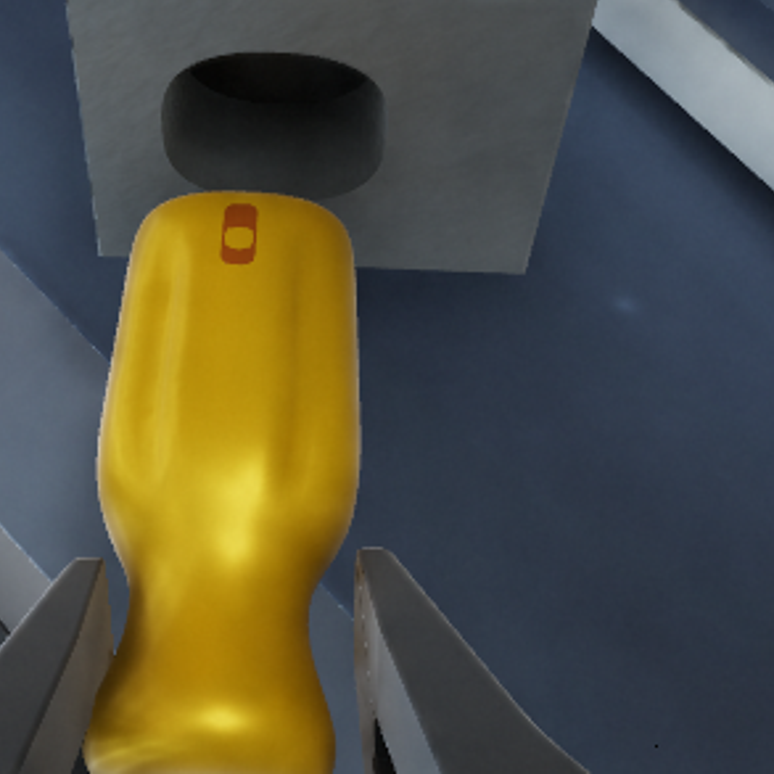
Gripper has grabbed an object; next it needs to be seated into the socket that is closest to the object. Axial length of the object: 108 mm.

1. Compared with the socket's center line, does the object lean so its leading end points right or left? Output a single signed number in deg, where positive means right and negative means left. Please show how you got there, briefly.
Leading end at (245, 240)
50 mm back along its center line: (216, 646)
If it were straight, that would be at (214, 633)
The difference has a component of 2.9 px right
At about 10.86 px/mm, that's 2.9 / 10.86 = 0.3 mm
Its rear end leans asin(0.3 / 50) = 0° that way
So: 0

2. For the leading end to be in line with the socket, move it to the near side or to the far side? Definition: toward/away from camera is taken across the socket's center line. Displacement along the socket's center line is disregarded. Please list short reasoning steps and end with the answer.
Leading end at (245, 240), socket at (274, 131)
Gap along the axis ≈ 10.2 mm
Pushed straight in, it lands at (249, 184)
Its miss has a component of 54.7 px to the far side
Scale that way ≈ 5.84 px/mm
Offset = 54.7 / 5.84 = 9.4 mm
So: near side

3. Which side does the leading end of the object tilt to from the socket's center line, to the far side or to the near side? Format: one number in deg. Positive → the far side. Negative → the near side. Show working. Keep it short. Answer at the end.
If it were straight, the object would be seen about 46° from end-on
It's seen about 49° from end-on
Its rear end leans 49 - 46 = 3° to the far side, so its leading end points to the near side
So: -3

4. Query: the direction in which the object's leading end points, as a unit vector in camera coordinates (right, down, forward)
[0.04, -0.73, 0.68]

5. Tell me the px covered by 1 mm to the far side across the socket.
6.1

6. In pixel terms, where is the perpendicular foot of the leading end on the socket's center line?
(270, 187)
